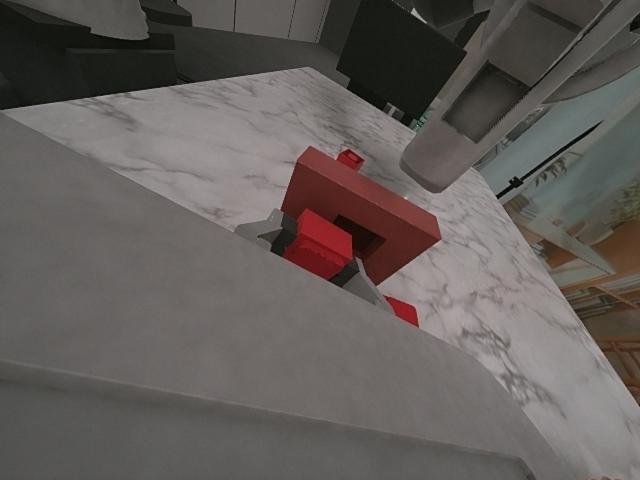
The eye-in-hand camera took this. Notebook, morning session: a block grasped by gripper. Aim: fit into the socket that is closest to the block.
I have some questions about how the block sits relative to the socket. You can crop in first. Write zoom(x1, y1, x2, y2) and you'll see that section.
zoom(200, 120, 420, 340)
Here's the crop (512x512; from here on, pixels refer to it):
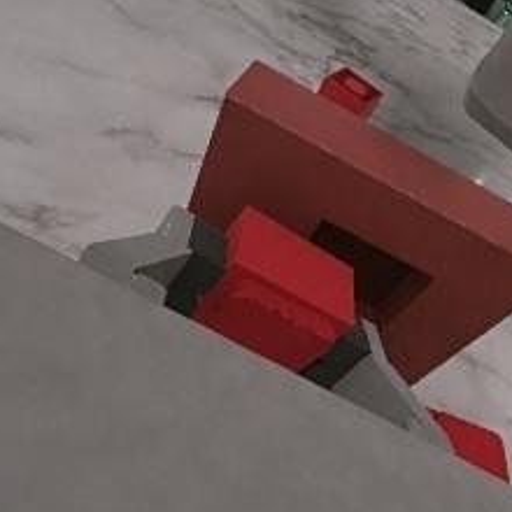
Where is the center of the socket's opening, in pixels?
[348, 286]
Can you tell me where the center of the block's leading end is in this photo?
[267, 274]
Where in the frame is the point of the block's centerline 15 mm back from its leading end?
[260, 317]
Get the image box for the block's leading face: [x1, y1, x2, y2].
[186, 204, 353, 328]
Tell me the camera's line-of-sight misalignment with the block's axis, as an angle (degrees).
45
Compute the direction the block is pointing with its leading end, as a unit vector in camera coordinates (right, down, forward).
[0.09, -0.71, 0.70]
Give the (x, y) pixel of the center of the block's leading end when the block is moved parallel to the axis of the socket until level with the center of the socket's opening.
[273, 258]
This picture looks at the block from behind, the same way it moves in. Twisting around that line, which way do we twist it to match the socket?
Counterclockwise.
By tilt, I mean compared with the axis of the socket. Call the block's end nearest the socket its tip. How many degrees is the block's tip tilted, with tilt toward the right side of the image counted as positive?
-10°
